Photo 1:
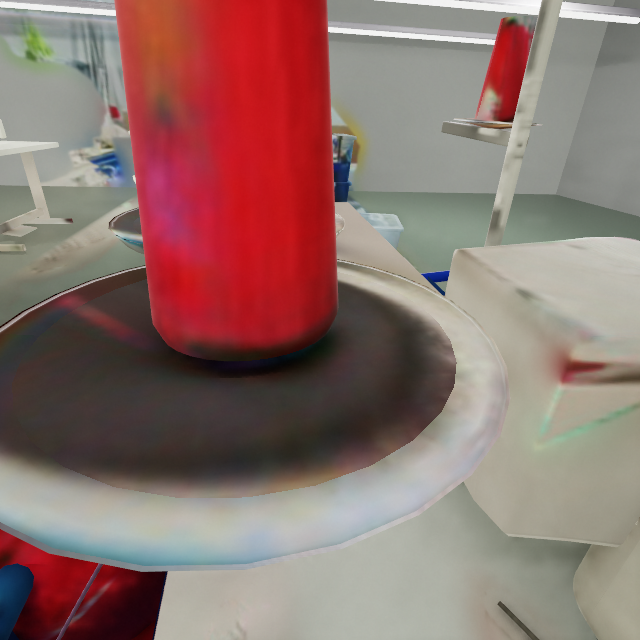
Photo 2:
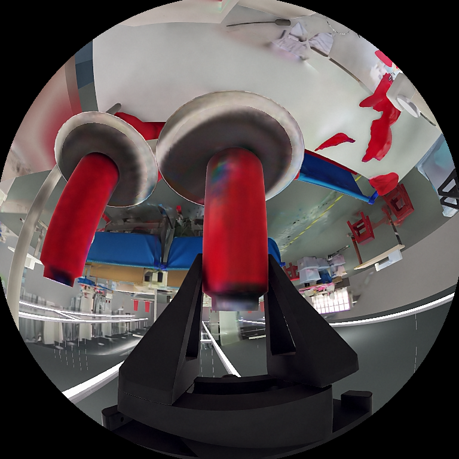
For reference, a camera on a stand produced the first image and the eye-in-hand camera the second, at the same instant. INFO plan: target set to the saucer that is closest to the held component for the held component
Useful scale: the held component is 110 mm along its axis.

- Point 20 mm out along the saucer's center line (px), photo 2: (233, 179)

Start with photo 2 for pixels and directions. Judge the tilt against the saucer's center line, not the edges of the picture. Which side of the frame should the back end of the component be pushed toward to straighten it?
Right

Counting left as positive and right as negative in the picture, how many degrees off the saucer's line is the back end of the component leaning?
3.9°
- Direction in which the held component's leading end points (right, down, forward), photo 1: [0.00, 0.91, 0.41]
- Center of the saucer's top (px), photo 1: (252, 328)

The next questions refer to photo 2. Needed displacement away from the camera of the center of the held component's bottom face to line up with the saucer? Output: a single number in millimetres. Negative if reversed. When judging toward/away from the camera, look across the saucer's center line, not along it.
-1.5

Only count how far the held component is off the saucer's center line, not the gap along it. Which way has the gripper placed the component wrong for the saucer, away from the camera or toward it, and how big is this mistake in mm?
Away from the camera, 1.5 mm.
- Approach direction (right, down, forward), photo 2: [-0.05, -0.87, 0.48]
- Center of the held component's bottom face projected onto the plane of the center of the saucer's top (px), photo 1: (250, 333)

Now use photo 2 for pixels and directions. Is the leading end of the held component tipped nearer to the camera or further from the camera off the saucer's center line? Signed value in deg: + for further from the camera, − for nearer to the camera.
-0.2
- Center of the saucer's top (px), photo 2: (231, 164)
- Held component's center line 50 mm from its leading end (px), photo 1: (233, 107)
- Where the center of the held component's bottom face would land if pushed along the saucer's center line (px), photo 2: (234, 165)
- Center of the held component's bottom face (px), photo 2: (234, 168)
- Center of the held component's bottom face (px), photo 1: (249, 319)
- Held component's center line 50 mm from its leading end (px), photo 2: (235, 216)
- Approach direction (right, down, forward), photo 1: [-0.04, 0.89, 0.46]
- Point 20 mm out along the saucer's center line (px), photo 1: (249, 260)

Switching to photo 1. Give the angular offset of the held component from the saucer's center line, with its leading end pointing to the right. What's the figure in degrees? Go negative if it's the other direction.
1.3

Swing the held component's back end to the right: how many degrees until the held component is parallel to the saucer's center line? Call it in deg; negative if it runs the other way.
1.3
